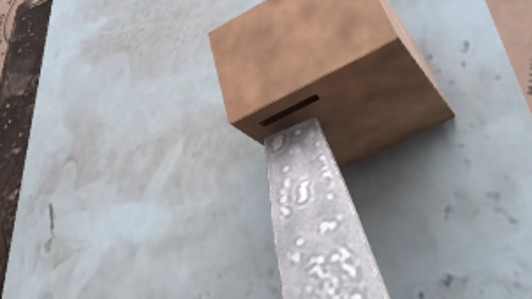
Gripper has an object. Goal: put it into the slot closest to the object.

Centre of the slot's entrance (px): (289, 111)
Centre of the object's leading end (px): (290, 130)
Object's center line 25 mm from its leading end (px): (305, 186)
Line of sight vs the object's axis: 42°
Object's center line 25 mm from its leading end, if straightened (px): (313, 201)
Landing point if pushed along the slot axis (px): (288, 122)
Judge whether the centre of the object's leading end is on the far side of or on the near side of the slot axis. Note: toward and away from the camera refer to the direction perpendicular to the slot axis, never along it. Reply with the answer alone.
Far side
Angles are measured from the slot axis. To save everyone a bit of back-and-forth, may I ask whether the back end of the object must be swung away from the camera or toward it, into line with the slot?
Away
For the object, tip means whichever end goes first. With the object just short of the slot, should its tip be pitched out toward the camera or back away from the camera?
Out toward the camera
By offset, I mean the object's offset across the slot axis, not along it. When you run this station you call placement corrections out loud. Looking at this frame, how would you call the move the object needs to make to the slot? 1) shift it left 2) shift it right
2
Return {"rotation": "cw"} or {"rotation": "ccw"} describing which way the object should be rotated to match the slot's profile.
{"rotation": "ccw"}
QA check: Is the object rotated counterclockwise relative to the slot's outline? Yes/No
No
